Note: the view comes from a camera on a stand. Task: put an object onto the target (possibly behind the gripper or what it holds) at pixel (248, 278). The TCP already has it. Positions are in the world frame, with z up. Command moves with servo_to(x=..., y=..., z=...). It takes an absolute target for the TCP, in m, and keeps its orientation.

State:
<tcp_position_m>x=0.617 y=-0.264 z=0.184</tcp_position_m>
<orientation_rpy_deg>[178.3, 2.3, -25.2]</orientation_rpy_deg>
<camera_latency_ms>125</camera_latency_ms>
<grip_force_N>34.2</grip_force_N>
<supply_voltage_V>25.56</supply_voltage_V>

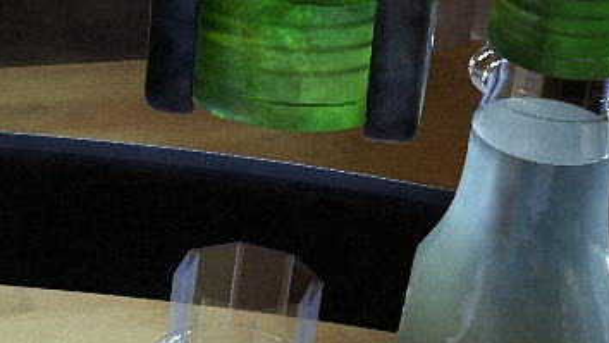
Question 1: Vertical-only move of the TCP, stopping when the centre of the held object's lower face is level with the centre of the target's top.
servo_to(x=0.617, y=-0.264, z=0.158)
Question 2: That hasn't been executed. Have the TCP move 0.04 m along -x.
servo_to(x=0.577, y=-0.264, z=0.184)
